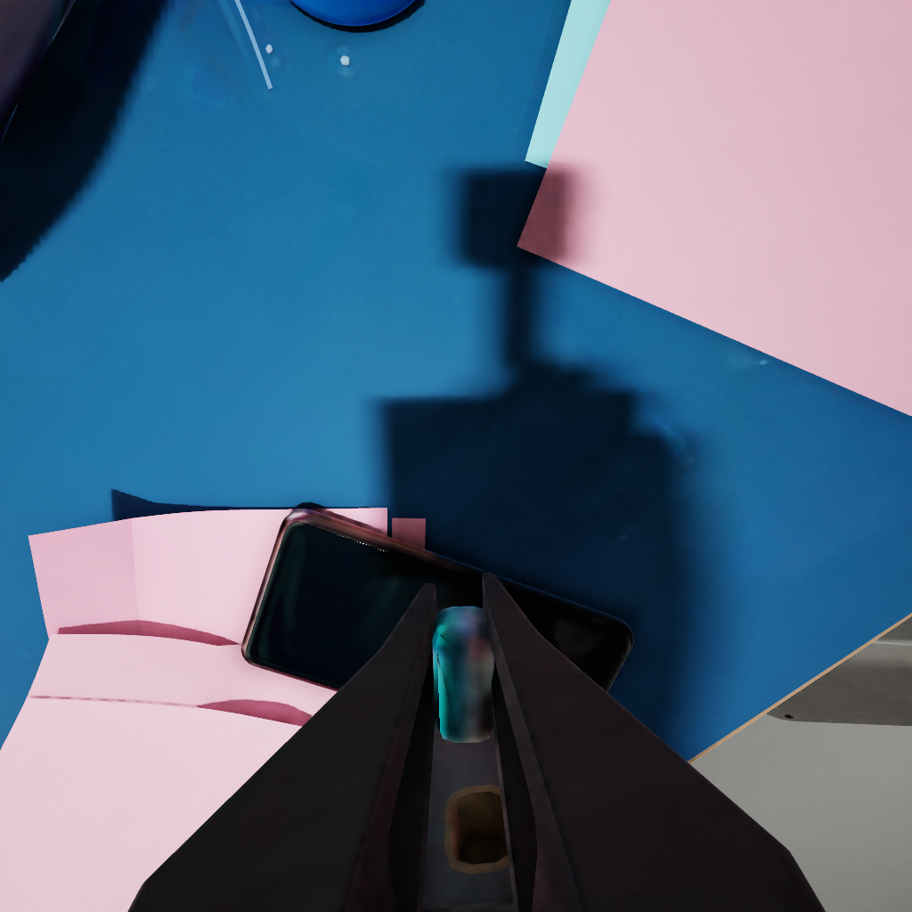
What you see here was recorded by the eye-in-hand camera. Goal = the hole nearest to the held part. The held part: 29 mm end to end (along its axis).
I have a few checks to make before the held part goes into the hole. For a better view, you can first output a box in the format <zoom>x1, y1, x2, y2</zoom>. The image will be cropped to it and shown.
<zoom>300, 492, 720, 912</zoom>
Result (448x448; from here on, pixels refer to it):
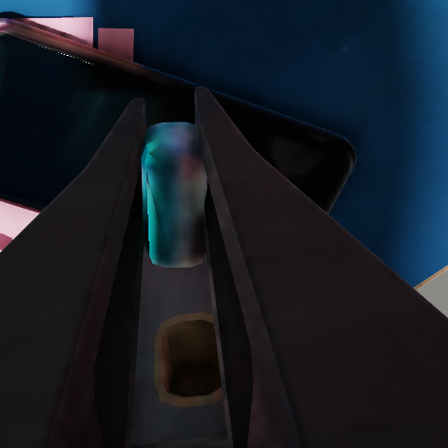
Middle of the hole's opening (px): (191, 355)
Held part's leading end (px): (176, 249)
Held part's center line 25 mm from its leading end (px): (174, 145)
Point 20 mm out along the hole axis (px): (182, 290)
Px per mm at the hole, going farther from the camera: 4.6
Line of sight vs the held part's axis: 50.4 deg
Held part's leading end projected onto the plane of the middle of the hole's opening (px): (192, 356)
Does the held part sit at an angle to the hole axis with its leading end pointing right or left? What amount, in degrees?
Left, 6.4 deg
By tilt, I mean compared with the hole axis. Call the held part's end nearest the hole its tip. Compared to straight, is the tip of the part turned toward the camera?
Yes
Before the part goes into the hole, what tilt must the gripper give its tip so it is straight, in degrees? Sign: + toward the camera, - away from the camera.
-6.8°
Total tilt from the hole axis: 9.3 deg
